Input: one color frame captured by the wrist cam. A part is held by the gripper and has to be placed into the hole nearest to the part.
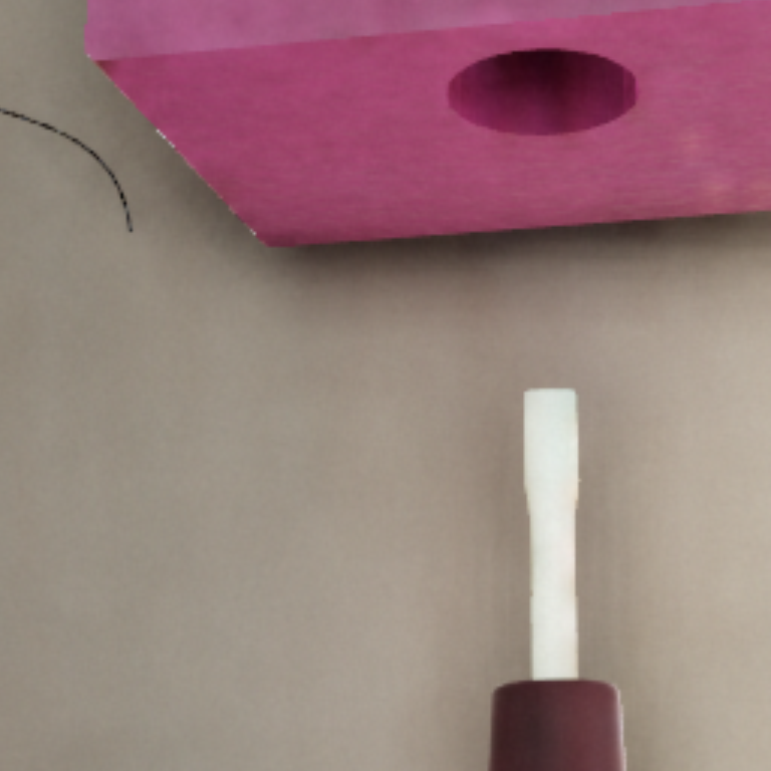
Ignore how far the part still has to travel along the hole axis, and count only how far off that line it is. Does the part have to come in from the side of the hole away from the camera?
Yes
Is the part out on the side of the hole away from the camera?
Yes
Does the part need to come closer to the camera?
Yes.
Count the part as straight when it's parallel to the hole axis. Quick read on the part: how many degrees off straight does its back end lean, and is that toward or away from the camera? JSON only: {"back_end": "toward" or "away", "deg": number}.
{"back_end": "toward", "deg": 2}
